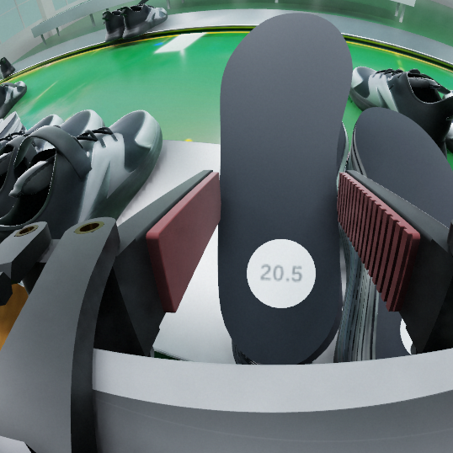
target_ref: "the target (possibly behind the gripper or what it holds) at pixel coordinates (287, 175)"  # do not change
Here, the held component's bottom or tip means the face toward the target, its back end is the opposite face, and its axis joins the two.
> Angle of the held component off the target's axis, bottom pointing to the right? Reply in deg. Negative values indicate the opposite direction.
-1
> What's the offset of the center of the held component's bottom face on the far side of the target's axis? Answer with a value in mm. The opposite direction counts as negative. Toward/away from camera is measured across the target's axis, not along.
-5.4
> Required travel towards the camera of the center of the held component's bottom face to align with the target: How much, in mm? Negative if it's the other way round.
-5.4
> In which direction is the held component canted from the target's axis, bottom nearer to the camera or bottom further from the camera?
further
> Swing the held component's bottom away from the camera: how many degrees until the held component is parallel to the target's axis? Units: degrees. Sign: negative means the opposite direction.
-19
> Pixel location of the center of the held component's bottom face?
(278, 129)
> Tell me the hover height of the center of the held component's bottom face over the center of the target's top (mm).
39.7
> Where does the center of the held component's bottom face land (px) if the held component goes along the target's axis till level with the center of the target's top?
(277, 181)
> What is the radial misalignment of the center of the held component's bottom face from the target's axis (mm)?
7.9
